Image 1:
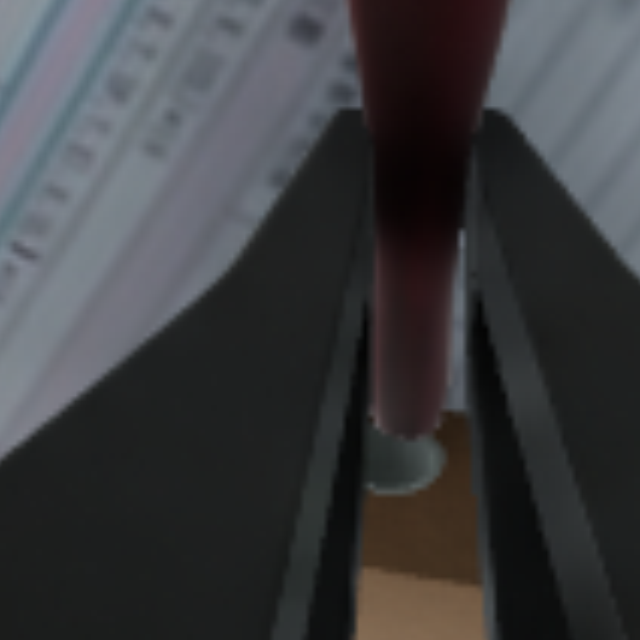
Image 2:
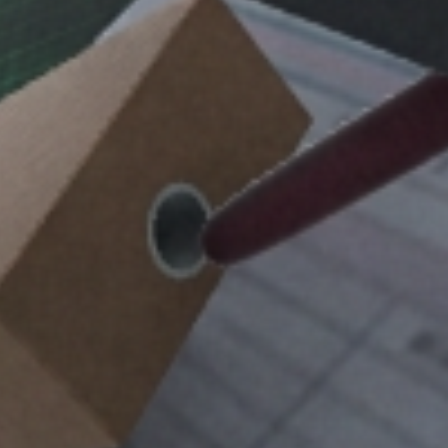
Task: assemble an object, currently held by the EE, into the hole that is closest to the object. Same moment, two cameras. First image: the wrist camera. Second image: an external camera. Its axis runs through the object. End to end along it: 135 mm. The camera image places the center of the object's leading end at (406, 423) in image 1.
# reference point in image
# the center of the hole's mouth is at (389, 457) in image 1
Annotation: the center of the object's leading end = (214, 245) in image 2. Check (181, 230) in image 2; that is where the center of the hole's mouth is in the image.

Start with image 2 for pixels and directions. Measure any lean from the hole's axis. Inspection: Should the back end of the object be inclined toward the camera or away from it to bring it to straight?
The back end should be inclined 8° away from the camera.
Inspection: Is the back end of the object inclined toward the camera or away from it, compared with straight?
The back end is inclined 8° toward the camera.
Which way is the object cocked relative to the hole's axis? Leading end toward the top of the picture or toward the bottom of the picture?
down
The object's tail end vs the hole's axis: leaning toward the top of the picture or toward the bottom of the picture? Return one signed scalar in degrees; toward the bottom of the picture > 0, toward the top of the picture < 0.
-9
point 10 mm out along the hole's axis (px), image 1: (390, 411)
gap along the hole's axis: 4.3 mm
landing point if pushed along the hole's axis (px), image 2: (188, 253)
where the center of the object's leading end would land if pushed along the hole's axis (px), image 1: (406, 443)
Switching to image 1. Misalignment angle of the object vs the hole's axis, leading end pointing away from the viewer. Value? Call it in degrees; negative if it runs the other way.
12
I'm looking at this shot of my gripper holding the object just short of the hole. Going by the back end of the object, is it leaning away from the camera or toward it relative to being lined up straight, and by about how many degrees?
Toward the camera, 12°
